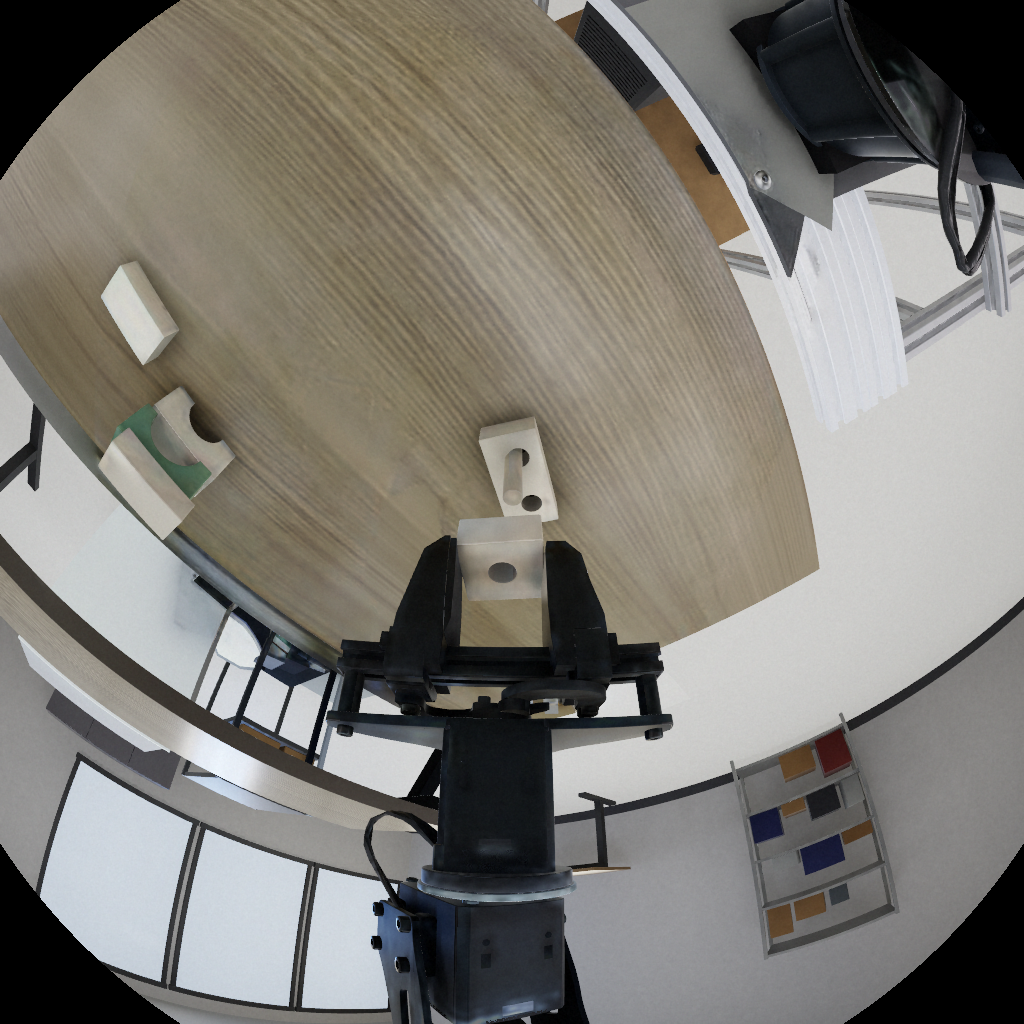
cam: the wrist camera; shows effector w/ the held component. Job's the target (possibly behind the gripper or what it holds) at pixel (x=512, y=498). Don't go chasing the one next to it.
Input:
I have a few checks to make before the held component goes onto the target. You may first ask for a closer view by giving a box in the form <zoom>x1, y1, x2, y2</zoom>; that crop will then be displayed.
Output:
<zoom>420, 460, 570, 610</zoom>
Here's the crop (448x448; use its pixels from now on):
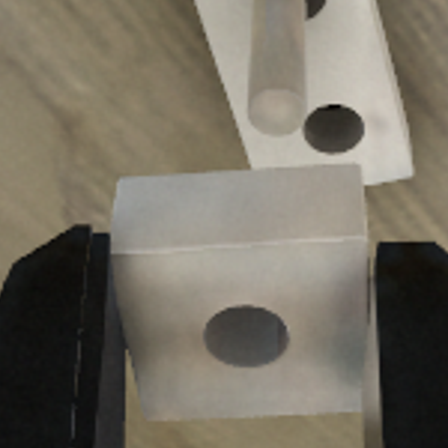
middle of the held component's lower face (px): [249, 257]
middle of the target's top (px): [276, 114]
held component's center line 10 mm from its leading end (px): [248, 310]
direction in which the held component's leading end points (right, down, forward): [0.00, -0.59, 0.81]
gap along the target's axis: 32.3 mm
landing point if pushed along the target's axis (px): [255, 112]
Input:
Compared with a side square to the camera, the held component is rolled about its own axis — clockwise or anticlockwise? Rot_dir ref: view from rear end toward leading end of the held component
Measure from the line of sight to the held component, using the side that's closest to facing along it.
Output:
anticlockwise
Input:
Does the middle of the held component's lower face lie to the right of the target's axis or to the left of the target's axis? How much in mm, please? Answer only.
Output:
3.2 mm left
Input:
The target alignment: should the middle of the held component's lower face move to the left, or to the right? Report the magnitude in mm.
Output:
3.2 mm right
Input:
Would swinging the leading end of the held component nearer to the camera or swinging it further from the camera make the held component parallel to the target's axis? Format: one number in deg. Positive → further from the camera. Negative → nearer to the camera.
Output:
-1.9
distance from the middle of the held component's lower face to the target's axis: 3.2 mm
